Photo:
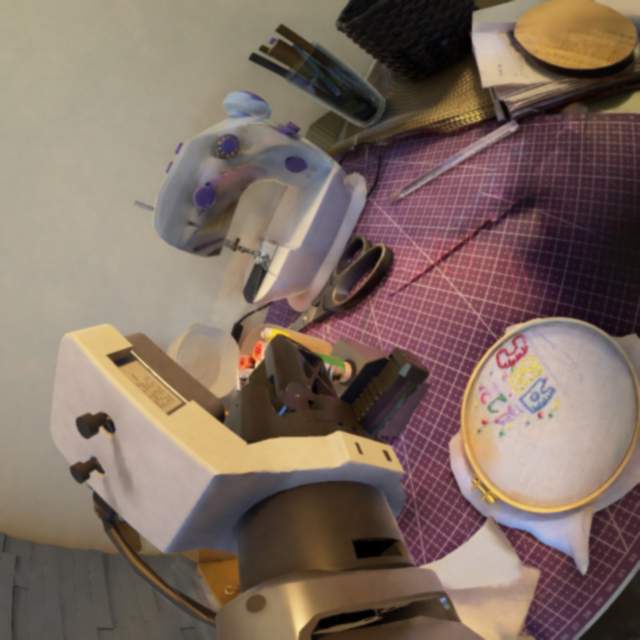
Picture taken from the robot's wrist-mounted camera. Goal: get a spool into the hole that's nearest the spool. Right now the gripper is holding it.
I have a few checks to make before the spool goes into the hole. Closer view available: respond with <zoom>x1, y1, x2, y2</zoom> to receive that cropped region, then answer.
<zoom>290, 310, 390, 410</zoom>
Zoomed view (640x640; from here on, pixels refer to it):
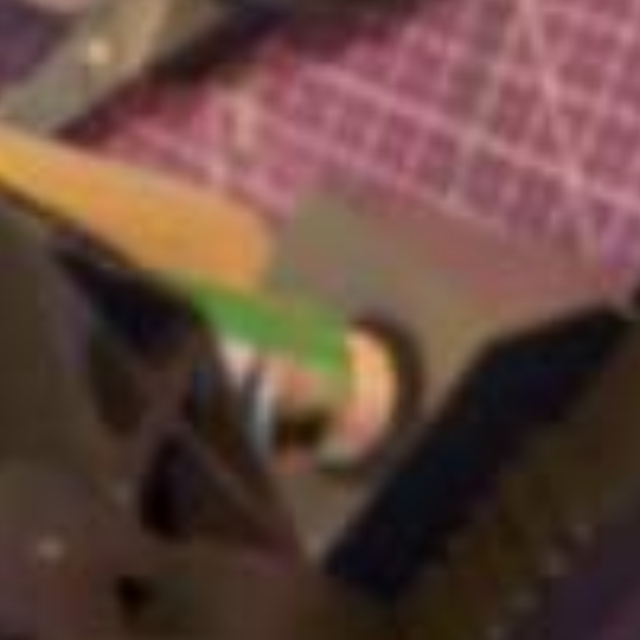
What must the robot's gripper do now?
Move the spool 1.8 mm nearer to the camera. Then slide it straight in.
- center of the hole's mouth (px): [363, 401]
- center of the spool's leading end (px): [349, 397]
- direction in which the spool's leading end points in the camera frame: [0.78, 0.25, 0.57]
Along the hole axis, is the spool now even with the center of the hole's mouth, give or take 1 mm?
yes
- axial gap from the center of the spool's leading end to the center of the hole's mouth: 0.4 mm
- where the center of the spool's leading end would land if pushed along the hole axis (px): [351, 398]
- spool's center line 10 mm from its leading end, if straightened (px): [276, 381]
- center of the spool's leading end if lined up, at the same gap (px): [360, 400]
